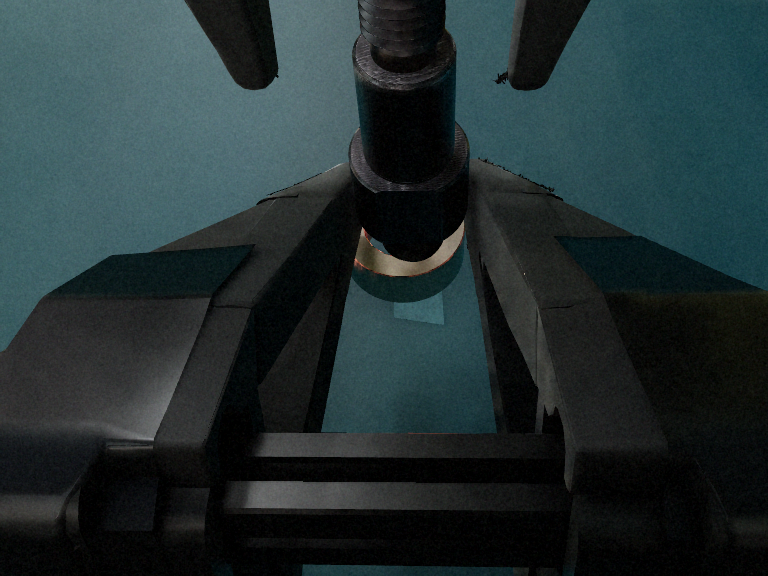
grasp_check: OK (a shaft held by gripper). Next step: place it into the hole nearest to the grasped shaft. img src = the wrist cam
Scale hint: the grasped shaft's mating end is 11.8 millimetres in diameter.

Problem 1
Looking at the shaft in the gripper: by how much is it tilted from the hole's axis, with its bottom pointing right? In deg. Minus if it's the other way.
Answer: 0

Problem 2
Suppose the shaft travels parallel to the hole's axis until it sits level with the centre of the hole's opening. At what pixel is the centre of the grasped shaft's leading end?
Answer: (412, 254)

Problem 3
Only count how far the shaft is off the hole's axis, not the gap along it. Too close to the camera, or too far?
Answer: Too close.

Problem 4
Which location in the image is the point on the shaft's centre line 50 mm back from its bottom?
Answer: (402, 41)

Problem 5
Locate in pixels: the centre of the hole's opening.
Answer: (402, 223)

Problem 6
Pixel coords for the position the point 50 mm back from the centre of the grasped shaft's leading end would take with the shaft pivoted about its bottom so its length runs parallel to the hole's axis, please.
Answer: (403, 43)

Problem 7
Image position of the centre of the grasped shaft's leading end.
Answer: (412, 239)
